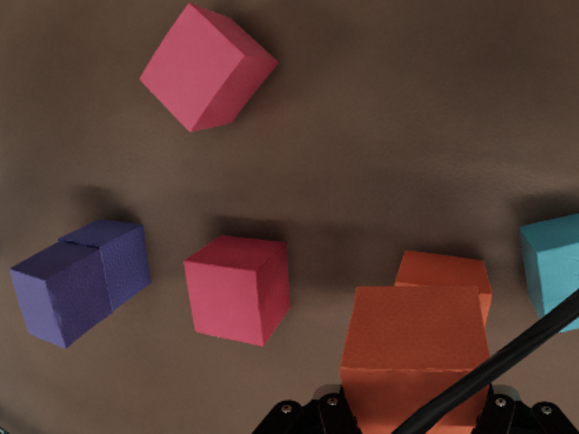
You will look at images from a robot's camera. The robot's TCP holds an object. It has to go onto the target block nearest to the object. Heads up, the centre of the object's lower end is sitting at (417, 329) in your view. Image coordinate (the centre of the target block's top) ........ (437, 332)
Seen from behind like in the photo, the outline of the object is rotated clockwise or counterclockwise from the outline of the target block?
counterclockwise
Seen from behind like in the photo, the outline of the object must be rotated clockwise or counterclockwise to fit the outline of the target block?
clockwise
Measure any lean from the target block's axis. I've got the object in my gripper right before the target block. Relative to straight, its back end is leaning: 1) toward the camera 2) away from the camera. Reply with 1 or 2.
2
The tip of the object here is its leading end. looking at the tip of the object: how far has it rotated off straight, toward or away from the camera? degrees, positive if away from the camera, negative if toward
-10°
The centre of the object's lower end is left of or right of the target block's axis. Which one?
left
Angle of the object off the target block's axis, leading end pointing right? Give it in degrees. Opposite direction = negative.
-4
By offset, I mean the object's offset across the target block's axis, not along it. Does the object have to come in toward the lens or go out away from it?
out
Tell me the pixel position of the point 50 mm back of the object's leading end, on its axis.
(417, 402)
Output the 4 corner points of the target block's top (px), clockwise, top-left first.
(395, 282), (493, 294), (475, 375), (387, 365)
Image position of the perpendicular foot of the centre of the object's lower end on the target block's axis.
(436, 362)
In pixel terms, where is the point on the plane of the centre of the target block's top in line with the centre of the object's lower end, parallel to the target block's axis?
(420, 301)
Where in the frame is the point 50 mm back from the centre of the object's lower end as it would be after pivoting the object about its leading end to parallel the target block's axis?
(410, 388)
